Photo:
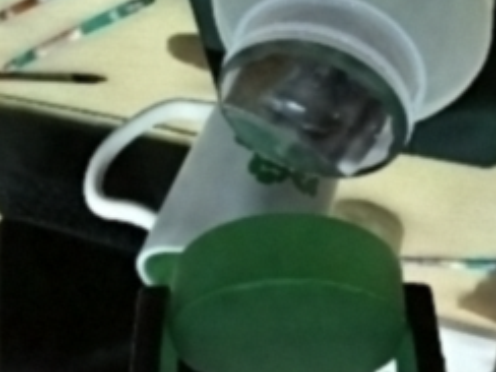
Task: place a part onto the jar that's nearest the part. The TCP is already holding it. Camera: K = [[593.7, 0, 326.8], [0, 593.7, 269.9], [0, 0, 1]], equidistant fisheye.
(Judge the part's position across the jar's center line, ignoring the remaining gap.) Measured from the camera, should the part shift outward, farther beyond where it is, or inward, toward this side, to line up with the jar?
Inward
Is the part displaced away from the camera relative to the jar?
Yes
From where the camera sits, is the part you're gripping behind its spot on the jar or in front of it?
Behind
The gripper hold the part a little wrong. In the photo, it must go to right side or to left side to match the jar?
Left side
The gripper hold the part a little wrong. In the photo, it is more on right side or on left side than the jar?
Right side
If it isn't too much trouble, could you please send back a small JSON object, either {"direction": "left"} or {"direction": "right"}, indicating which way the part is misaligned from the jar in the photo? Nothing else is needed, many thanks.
{"direction": "right"}
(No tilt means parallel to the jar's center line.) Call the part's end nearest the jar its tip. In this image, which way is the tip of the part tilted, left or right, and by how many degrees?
Left, 15 degrees
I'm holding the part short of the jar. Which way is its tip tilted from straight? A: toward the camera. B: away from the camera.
B
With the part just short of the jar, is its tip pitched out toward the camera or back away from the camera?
Back away from the camera
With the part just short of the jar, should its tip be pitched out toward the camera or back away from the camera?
Out toward the camera
